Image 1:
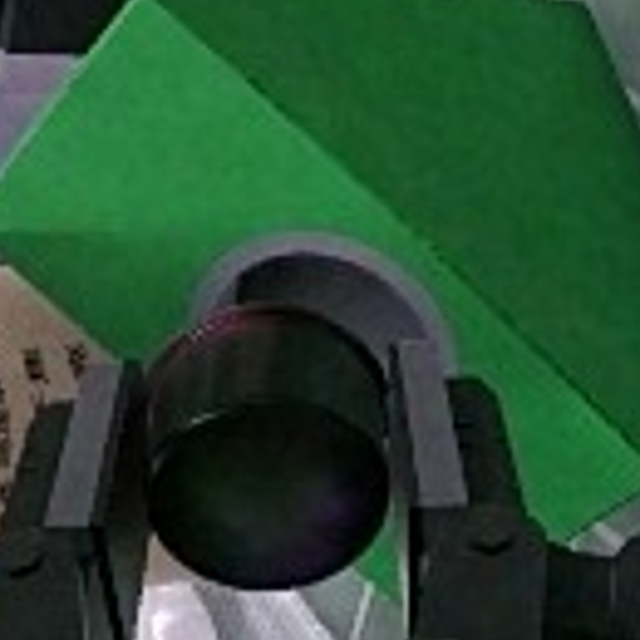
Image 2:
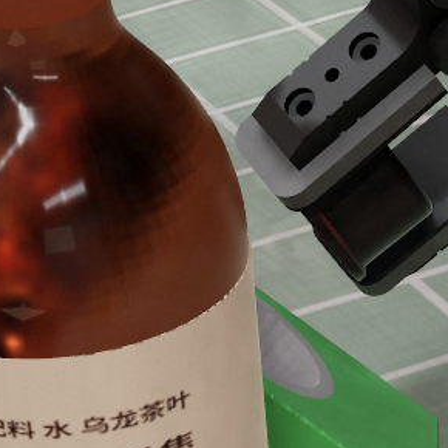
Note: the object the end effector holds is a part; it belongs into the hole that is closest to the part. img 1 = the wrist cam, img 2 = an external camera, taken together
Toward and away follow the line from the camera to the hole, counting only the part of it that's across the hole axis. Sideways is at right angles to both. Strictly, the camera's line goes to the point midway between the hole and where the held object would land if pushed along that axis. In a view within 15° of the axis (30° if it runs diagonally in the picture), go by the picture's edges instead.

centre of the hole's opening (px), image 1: x=319, y=358
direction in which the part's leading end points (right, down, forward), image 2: [-0.77, 0.62, 0.11]
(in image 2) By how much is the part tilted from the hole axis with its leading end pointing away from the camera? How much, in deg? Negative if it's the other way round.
-14
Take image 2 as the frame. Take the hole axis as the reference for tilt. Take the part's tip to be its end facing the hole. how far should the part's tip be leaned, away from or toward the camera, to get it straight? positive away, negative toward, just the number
+14°
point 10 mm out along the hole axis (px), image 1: x=300, y=393
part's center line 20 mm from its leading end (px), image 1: x=266, y=502
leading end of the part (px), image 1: x=265, y=408
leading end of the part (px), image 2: x=305, y=215
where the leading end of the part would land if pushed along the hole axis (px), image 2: x=232, y=306
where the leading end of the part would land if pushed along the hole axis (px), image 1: x=315, y=321
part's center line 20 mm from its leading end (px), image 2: x=384, y=152
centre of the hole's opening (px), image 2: x=249, y=327
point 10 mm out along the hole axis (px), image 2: x=279, y=289
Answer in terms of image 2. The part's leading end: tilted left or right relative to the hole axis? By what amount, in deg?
left, 12°
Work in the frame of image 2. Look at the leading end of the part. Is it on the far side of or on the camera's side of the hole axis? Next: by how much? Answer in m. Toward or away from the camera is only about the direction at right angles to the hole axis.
far side, 0.004 m
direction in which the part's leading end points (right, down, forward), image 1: [0.01, -0.59, 0.80]
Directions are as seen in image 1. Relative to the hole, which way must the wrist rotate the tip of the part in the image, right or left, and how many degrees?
Right, 17 degrees
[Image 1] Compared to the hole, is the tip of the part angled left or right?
Left.
